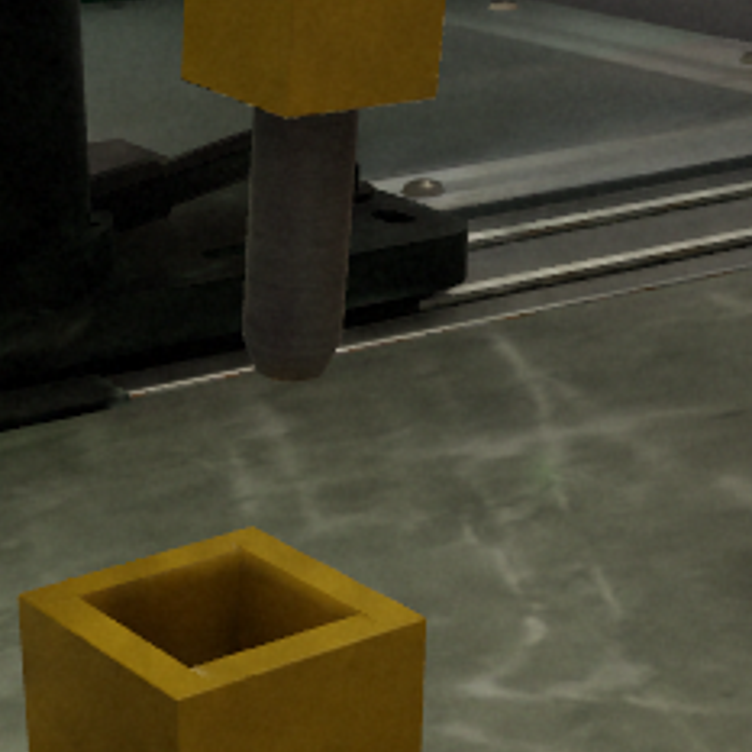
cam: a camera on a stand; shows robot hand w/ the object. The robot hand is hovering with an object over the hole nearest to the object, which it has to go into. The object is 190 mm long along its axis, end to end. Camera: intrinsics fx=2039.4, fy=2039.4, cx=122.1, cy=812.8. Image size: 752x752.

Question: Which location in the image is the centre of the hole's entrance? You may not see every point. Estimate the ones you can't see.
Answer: (217, 604)

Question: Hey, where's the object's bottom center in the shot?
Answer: (289, 371)

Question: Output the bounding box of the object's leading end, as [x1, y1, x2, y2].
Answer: [248, 357, 331, 386]

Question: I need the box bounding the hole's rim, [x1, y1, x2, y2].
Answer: [85, 551, 353, 664]

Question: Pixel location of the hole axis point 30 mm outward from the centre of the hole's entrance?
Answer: (211, 262)

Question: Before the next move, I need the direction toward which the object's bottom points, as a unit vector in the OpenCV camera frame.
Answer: [-0.02, 0.85, 0.53]

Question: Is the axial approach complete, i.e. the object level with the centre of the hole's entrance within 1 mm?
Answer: No

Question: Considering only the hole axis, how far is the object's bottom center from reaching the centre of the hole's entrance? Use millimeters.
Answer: 21.7 mm

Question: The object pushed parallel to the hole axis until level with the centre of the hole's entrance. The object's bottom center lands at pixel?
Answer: (289, 615)

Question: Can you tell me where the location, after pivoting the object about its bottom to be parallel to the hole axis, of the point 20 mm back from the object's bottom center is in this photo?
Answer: (290, 115)

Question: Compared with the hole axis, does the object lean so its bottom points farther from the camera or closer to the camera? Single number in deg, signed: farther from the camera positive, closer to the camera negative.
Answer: 1

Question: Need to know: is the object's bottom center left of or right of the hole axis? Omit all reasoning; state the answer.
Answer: Right

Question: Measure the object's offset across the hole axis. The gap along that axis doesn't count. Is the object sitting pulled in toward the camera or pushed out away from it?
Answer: Pulled in toward the camera, 2.4 mm.

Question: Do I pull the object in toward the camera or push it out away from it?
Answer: Push it out away from the camera, 2.4 mm.

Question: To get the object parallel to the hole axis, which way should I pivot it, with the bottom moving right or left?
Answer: Right

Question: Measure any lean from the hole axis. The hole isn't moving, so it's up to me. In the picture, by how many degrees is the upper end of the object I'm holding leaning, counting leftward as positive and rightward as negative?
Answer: -3°
